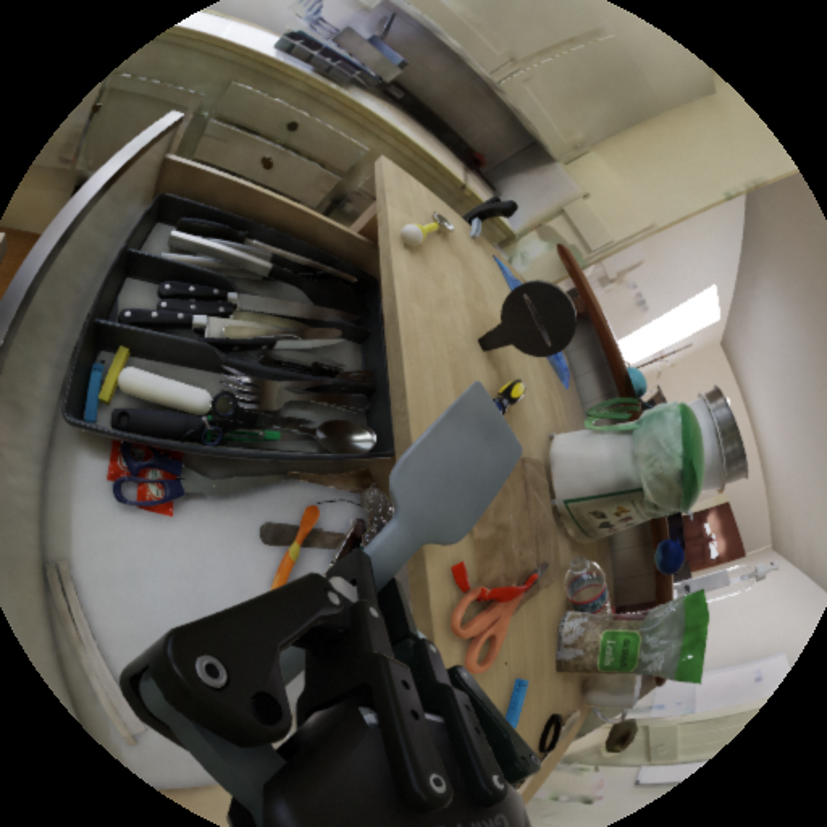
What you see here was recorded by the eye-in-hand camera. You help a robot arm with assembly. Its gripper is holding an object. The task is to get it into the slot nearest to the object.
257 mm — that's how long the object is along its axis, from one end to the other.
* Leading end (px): (503, 416)
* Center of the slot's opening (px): (538, 320)
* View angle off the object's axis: 57 degrees
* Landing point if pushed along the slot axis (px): (547, 326)
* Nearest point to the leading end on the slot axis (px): (482, 401)
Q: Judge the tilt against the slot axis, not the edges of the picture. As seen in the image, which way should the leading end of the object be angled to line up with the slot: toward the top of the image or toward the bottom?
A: bottom
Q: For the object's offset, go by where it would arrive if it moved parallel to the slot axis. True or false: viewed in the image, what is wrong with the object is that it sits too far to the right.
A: True
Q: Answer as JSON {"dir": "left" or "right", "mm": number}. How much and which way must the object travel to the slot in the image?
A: {"dir": "left", "mm": 13.0}
